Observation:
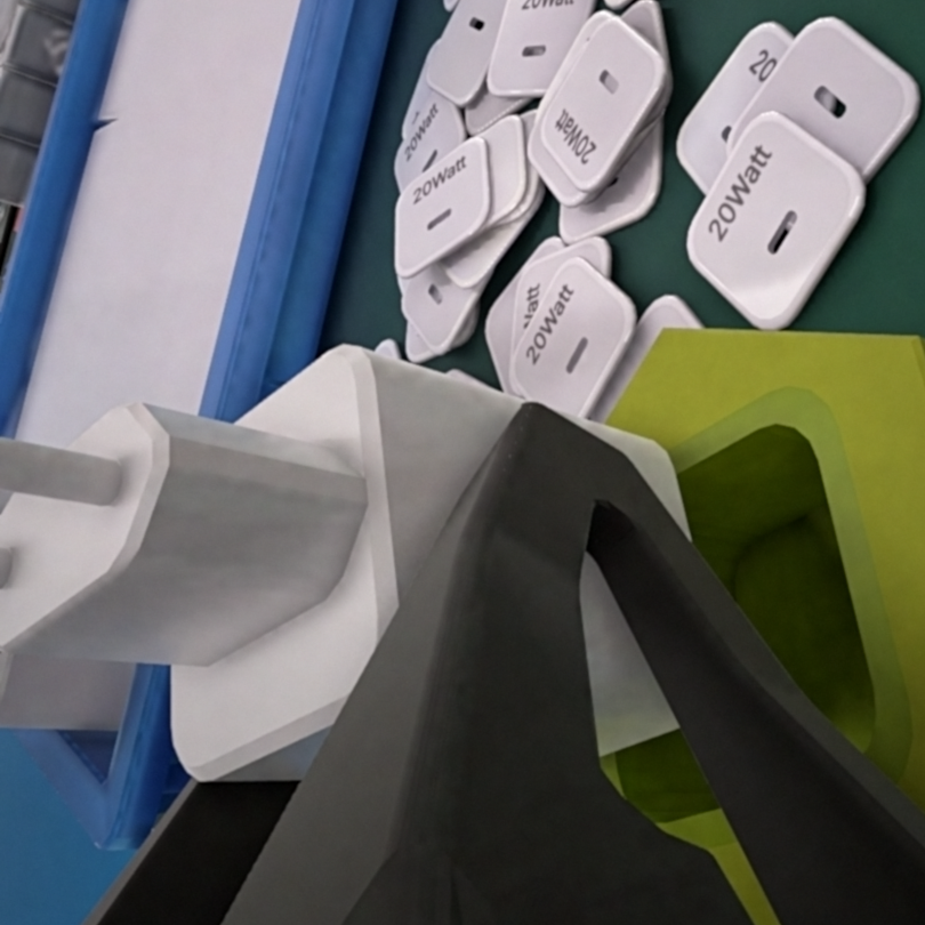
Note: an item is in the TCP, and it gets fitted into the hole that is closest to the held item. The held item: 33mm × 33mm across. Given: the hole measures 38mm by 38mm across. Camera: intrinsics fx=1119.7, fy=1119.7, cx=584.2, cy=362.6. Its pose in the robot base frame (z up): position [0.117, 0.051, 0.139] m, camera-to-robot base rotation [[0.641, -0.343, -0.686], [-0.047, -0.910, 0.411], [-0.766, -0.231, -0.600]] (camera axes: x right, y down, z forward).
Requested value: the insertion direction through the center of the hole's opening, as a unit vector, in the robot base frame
[0.00, 0.00, -1.00]

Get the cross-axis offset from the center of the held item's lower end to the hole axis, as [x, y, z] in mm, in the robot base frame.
[11.9, -3.4, 0.0]

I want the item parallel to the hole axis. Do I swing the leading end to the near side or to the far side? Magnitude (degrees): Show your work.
Leading end at (590, 607)
50 mm back along its center line: (200, 550)
If it were straight, that would be at (166, 551)
The difference has a component of 27.5 px to the near side
At about 4.05 px/mm, that's 27.5 / 4.05 = 6.8 mm
Its rear end leans asin(6.8 / 50) = 8° that way, so its leading end points to the far side
Answer: Near side, 8 deg

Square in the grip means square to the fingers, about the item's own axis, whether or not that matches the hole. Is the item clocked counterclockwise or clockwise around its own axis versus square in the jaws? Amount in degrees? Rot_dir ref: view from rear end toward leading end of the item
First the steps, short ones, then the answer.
Across its leading end, its midline runs from (565, 478) to (617, 751)
Square in the fingers, that would run from (543, 495) to (644, 737)
So it's rolled about 14° clockwise
Answer: Clockwise, 14 deg

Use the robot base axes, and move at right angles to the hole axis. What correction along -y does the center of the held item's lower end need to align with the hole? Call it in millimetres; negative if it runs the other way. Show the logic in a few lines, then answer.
Move toward the bottom of the picture ≈ 0.0 mm, along [-0.27, -0.96, 0.00]
Move to the far side ≈ -12.3 mm, along [-0.96, 0.27, 0.00]
y: 0.0 × -0.96 + -12.3 × 0.27 = -3.3 mm
Answer: 3.3

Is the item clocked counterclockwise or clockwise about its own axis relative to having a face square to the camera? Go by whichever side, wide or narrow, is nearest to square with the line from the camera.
Counterclockwise

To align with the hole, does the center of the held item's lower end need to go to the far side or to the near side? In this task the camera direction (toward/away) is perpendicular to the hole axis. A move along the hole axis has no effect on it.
Near side

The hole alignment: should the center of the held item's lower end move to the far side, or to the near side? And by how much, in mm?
Near side, 12.3 mm

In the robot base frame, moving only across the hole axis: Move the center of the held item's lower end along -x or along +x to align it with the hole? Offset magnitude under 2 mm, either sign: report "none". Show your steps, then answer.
Move toward the bottom of the picture ≈ 0.0 mm, along [-0.27, -0.96, 0.00]
Move to the far side ≈ -12.3 mm, along [-0.96, 0.27, 0.00]
x: 0.0 × -0.27 + -12.3 × -0.96 = 11.8 mm
Answer: +x

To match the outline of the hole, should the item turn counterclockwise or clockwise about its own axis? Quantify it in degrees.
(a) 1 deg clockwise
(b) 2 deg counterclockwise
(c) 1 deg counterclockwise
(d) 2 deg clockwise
d

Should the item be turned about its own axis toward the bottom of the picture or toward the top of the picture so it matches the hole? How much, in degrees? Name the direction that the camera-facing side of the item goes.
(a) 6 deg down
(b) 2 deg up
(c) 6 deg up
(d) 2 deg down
d

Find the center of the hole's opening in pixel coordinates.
(712, 623)

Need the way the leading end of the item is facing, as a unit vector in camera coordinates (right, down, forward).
[0.67, 0.25, 0.70]

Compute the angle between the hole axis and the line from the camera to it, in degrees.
44 deg

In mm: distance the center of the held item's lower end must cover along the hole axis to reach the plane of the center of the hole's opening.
7.8 mm

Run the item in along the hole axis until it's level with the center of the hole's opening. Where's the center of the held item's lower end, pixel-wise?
(639, 613)

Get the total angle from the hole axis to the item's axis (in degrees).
8 deg
